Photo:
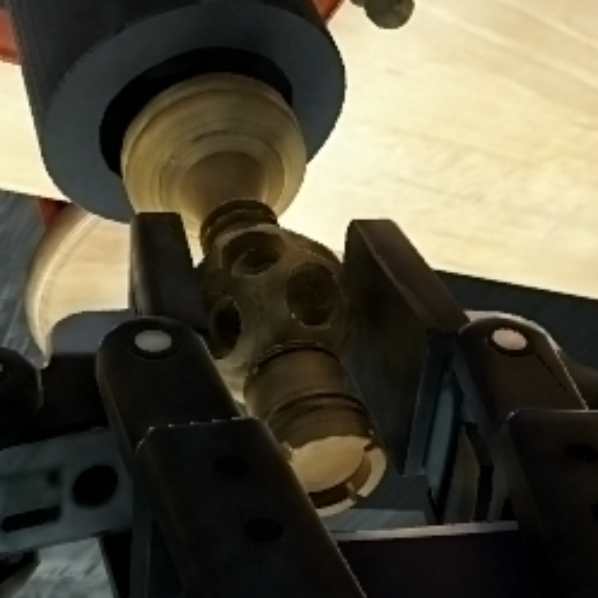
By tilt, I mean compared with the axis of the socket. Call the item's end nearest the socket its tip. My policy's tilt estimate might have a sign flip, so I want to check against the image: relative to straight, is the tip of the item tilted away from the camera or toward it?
The tip is tilted away from the camera.
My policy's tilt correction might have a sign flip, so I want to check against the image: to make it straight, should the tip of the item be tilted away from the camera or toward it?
The tip should be tilted toward the camera.
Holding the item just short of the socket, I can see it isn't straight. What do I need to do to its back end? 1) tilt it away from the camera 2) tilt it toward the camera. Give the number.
1
